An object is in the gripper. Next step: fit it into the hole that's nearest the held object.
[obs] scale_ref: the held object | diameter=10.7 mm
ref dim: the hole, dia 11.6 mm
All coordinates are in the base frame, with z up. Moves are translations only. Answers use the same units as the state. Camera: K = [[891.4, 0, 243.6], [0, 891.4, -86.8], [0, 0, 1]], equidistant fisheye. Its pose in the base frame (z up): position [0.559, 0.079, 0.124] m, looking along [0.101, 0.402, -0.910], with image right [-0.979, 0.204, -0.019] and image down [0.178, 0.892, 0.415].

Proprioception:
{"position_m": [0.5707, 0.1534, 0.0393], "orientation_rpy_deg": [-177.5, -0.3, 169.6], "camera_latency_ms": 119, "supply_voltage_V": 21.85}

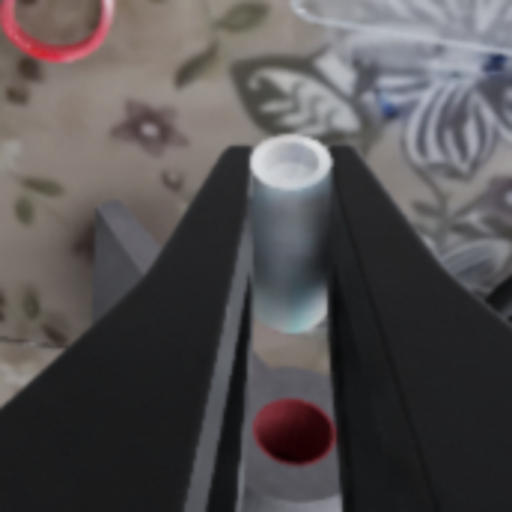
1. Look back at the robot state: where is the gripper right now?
[0.5707, 0.1534, 0.0393]
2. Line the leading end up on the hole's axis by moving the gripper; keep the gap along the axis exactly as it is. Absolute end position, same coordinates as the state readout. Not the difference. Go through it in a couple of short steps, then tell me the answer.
Now at [0.5707, 0.1534, 0.0393]
Move by [-0.0045, 0.0016, 0.0051]
x: 0.5707 - 0.0045 = 0.5662
y: 0.1534 + 0.0016 = 0.1550
z: 0.0393 + 0.0051 = 0.0444
Answer: [0.5662, 0.1550, 0.0444]
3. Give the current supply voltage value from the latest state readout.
21.85 V
